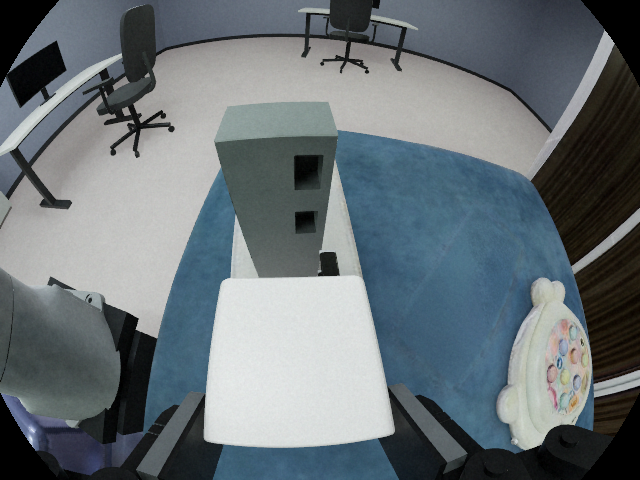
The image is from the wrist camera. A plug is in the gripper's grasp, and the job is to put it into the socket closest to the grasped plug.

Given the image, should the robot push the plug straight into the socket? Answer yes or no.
No. Tilt the plug's back end 13 degrees further from the camera, pivoting on its leading end. Shift the plug 7.1 mm to the left and 7.9 mm further from the camera. Then push it straight in.

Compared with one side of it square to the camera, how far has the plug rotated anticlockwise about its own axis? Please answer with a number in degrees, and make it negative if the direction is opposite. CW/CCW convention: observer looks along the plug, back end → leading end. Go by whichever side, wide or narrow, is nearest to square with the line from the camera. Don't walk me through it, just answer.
-9
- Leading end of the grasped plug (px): (326, 260)
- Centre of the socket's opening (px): (306, 223)
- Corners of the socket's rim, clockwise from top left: (295, 211), (318, 210), (316, 232), (295, 233)
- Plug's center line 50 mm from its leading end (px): (342, 383)
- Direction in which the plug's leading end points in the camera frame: [-0.09, -0.71, 0.70]
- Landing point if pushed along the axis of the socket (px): (319, 211)
